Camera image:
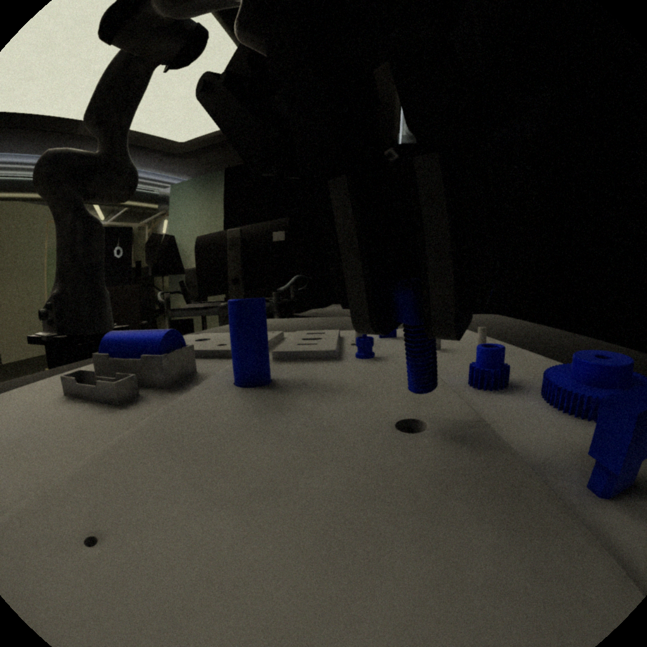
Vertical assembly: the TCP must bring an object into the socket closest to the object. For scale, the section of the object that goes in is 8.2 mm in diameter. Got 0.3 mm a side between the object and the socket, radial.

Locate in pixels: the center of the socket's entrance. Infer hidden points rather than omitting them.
(411,425)

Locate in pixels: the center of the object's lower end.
(422,386)

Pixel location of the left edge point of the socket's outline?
(395,424)

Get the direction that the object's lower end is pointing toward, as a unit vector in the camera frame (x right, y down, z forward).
[0.19, 0.93, 0.30]

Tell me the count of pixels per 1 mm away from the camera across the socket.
1.6

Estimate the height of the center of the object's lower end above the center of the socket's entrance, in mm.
10.8 mm

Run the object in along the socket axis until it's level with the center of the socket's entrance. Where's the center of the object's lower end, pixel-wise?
(420,421)

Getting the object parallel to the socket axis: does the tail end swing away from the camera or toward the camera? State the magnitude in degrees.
Away, 14 degrees

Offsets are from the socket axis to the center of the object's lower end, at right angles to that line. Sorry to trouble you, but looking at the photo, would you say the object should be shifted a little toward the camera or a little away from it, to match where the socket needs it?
toward

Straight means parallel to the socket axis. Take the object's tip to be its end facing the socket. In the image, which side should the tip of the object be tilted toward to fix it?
Left

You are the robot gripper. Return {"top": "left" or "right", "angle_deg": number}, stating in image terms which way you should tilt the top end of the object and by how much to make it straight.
{"top": "right", "angle_deg": 5}
